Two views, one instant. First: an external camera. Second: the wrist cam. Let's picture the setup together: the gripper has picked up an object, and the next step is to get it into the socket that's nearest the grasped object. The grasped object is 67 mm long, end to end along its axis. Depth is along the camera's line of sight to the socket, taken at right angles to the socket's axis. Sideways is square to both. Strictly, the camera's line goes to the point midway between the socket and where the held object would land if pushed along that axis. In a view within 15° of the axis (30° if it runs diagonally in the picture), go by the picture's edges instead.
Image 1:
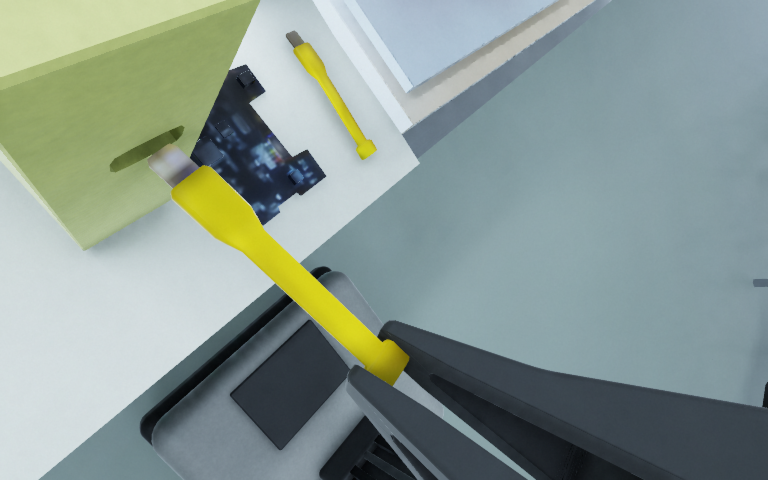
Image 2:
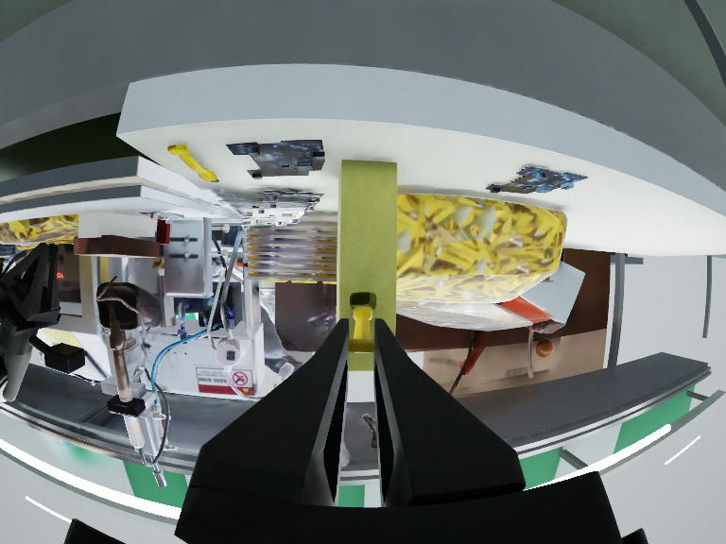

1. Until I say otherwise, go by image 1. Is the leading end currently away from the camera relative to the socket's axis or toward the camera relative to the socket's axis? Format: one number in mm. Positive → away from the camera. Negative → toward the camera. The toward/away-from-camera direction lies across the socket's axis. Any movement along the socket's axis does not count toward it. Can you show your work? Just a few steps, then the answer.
Leading end at x=158, y=152, socket at x=148, y=148
Gap along the axis ≈ 2.1 mm
Pushed straight in, it lands at x=150, y=142
Its miss has a component of 4.5 px toward the camera
Scale that way ≈ 1.38 px/mm
Offset = 4.5 / 1.38 = 3.3 mm
So: -3.3

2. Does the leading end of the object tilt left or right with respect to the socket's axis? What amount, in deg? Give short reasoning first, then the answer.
Leading end at x=158, y=152
50 mm back along its center line: x=343, y=325
If it were straight, that would be at x=315, y=347
The difference has a component of 34.6 px right
At about 4.75 px/mm, that's 34.6 / 4.75 = 7.3 mm
Its tail end leans asin(7.3 / 50) = 8° that way, so its leading end points left
So: Left, 8°
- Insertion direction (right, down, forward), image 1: [-0.55, -0.80, -0.23]
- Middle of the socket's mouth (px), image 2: x=363, y=301
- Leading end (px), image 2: x=363, y=307
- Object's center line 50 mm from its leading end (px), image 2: x=362, y=334
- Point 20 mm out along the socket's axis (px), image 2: x=368, y=305
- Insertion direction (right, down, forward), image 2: [-0.12, -0.01, 0.99]
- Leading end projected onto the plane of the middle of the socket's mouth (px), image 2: x=362, y=307

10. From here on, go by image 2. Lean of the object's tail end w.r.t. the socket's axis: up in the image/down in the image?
Down
